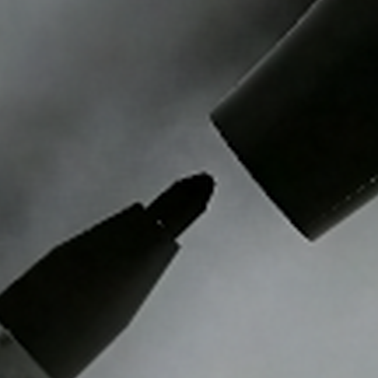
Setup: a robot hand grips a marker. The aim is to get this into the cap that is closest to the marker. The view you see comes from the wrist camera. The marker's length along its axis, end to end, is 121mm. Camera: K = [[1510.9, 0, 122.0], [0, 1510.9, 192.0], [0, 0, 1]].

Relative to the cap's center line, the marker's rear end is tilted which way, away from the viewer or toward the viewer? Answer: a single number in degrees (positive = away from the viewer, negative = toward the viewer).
-11

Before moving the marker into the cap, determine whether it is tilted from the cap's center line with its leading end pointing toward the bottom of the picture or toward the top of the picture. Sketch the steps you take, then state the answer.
Leading end at (212, 176)
20 mm back along its center line: (57, 318)
If it were straight, that would be at (53, 304)
The difference has a component of 13.6 px toward the bottom of the picture
At about 10.41 px/mm, that's 13.6 / 10.41 = 1.3 mm
Its rear end leans asin(1.3 / 20) = 4° that way, so its leading end points toward the top of the picture
=> up

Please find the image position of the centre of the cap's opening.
(261, 176)

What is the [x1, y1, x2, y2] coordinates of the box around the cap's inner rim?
[215, 120, 307, 233]

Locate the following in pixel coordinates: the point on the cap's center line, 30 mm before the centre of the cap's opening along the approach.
(16, 372)

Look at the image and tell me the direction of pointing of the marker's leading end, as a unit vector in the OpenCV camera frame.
[0.74, -0.67, 0.03]

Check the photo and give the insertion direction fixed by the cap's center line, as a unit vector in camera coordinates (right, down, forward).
[0.77, -0.62, -0.16]

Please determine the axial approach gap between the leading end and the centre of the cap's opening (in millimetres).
3.9

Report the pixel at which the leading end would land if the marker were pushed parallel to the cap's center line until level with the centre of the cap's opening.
(244, 150)

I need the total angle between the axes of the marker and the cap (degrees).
12
